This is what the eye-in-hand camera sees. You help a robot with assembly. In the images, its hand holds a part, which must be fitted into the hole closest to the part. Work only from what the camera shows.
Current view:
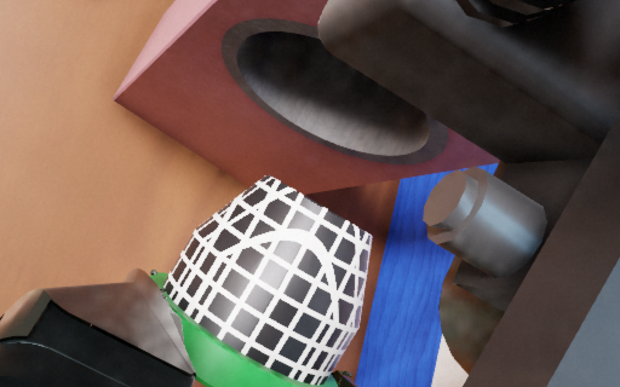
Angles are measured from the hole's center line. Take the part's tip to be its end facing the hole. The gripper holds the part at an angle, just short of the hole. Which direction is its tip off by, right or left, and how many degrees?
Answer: Right, 3.7 degrees
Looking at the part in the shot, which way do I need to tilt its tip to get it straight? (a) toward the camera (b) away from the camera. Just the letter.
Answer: b
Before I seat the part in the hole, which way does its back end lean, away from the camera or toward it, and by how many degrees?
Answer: Away from the camera, by 16.7 degrees.
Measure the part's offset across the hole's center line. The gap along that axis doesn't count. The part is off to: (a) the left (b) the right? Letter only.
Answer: b
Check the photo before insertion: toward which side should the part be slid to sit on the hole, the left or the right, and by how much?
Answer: The left, 8 mm
